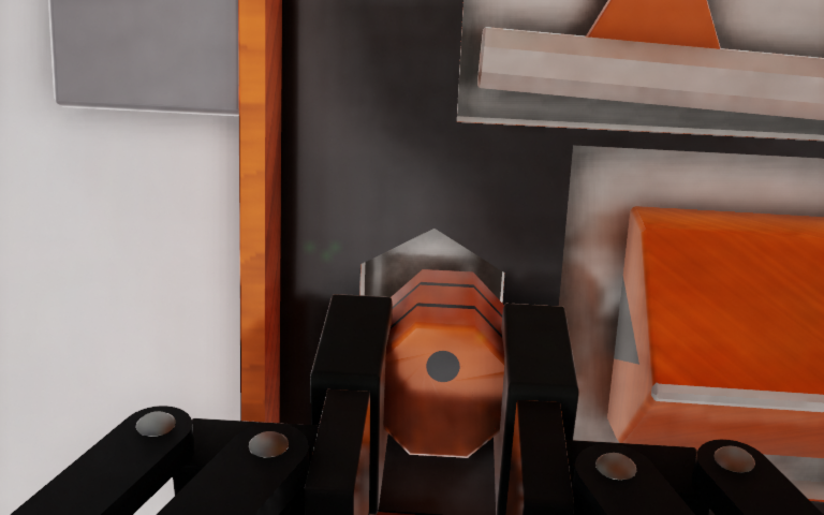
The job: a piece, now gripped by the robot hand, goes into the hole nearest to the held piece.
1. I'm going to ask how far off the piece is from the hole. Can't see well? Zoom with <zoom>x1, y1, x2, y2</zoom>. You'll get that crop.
<zoom>330, 170, 650, 490</zoom>
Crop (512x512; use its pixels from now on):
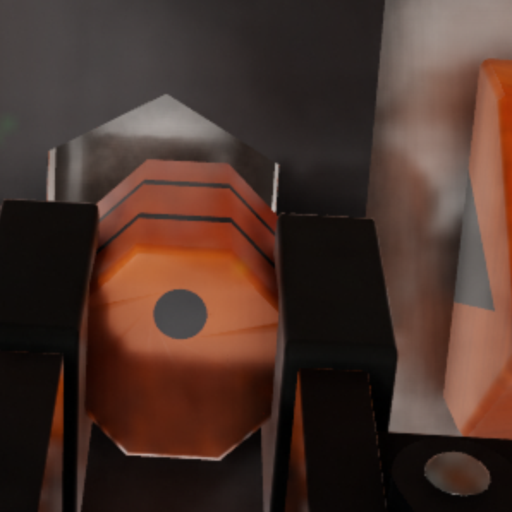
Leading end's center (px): [183, 251]
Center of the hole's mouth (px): [160, 221]
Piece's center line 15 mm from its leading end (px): [179, 322]
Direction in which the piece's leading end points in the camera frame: [0.05, -0.26, 0.96]
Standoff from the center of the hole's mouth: 1.0 mm
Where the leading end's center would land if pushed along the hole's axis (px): [183, 246]
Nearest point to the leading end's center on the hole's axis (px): [159, 225]
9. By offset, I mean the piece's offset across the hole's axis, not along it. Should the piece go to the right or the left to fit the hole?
It should go to the left.
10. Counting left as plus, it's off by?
-2.0 mm
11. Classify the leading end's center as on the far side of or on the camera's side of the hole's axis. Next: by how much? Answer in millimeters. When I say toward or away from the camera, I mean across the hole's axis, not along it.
1.9 mm to the far side
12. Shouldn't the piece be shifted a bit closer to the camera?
Yes
